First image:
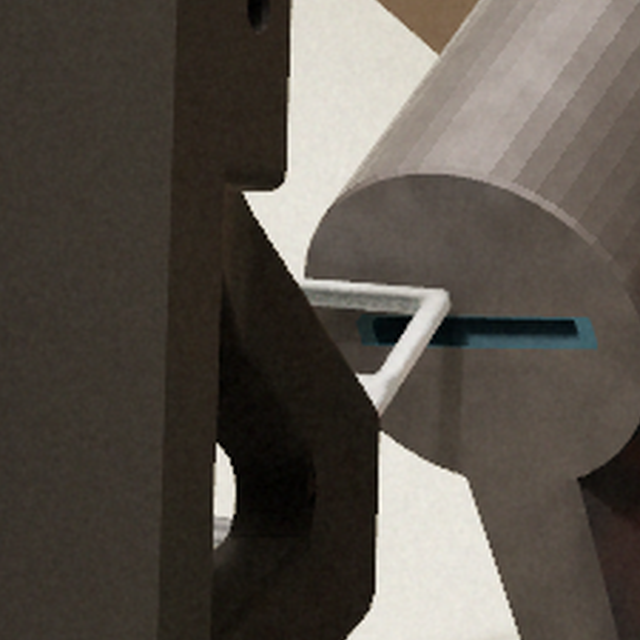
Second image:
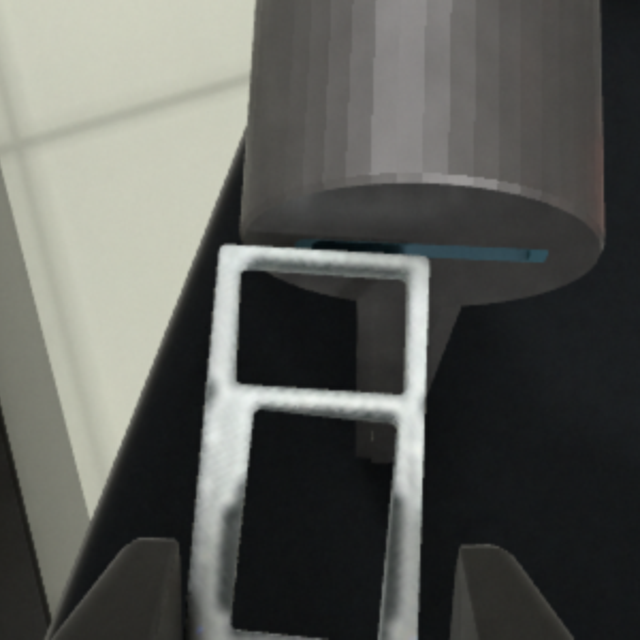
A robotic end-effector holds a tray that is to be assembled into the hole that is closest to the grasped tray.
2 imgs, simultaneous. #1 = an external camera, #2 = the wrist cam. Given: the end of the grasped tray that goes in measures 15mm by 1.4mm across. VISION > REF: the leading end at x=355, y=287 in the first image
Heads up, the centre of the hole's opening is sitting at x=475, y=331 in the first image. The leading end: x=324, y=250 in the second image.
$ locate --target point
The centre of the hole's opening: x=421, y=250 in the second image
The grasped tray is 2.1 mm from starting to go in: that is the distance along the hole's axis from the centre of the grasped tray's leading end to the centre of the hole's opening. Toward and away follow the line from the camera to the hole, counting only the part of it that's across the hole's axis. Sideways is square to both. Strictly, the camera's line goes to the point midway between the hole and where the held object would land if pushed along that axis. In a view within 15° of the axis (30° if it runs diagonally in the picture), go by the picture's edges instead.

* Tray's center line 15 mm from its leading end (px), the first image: x=269, y=416
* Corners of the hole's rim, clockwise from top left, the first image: x=369, y=316, x=574, y=319, x=582, y=347, x=378, y=344
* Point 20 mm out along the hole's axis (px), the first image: x=360, y=498
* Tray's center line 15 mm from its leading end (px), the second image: x=314, y=464
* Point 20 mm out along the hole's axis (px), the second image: x=414, y=525
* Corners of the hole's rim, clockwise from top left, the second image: x=312, y=240, x=531, y=250, x=527, y=261, x=312, y=251
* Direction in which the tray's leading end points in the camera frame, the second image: [0.04, -0.93, 0.35]
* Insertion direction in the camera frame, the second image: [0.04, -0.92, 0.38]
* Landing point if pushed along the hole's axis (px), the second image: x=325, y=221
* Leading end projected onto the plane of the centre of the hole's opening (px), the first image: x=367, y=270

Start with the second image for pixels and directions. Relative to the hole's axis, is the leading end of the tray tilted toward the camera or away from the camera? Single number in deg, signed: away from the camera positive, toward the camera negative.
-2

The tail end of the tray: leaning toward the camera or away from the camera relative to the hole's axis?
Away

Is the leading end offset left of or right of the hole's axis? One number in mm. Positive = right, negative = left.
-6.9

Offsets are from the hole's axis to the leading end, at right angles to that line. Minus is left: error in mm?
-6.9 mm

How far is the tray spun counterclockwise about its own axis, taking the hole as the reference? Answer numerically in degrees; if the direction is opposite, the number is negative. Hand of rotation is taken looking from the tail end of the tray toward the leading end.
-5

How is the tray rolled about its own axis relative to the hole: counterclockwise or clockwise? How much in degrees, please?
5° clockwise

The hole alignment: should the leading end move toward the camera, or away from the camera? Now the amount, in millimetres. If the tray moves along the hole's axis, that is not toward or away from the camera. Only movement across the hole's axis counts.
5.2 mm away

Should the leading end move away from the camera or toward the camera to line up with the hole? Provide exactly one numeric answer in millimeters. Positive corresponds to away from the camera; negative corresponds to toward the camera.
+5.2
